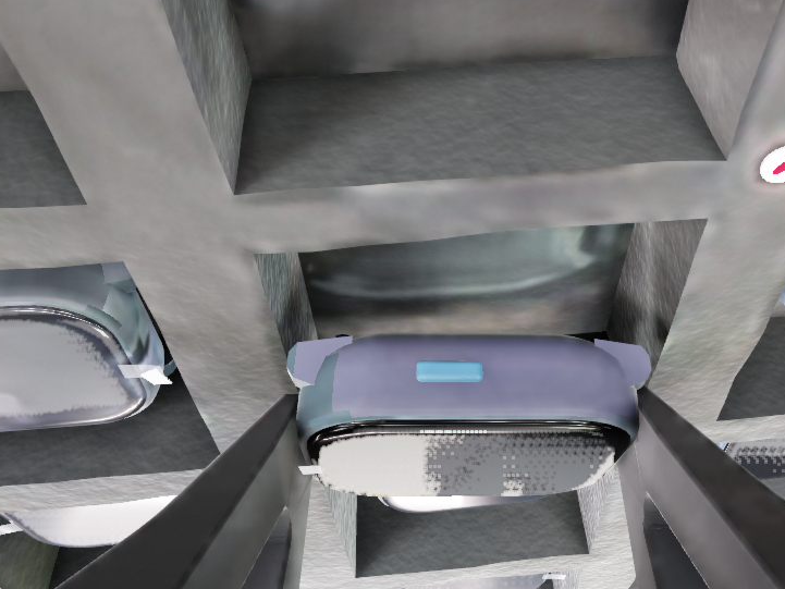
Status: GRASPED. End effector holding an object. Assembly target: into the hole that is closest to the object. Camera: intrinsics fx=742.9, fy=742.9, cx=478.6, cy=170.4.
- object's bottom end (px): [464, 368]
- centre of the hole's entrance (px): [481, 356]
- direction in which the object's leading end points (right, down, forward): [-0.03, -0.81, 0.59]
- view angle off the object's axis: 69°
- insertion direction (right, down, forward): [-0.10, -0.70, 0.70]
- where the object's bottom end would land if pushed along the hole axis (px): [463, 353]
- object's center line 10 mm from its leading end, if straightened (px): [471, 432]
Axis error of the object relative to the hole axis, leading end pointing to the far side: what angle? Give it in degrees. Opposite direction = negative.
-8
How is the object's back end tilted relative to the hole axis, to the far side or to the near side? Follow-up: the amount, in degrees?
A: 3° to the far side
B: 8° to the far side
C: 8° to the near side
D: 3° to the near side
B
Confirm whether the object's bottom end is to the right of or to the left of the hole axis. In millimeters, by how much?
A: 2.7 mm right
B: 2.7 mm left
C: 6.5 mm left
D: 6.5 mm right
B
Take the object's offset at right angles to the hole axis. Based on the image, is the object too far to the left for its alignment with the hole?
Yes
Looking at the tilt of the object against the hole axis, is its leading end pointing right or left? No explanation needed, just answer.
right
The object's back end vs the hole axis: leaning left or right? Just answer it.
left
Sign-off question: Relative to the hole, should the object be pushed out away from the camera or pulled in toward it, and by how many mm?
Out away from the camera, 1.6 mm
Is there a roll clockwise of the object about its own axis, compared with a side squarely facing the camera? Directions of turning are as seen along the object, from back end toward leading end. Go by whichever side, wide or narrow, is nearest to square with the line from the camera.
yes
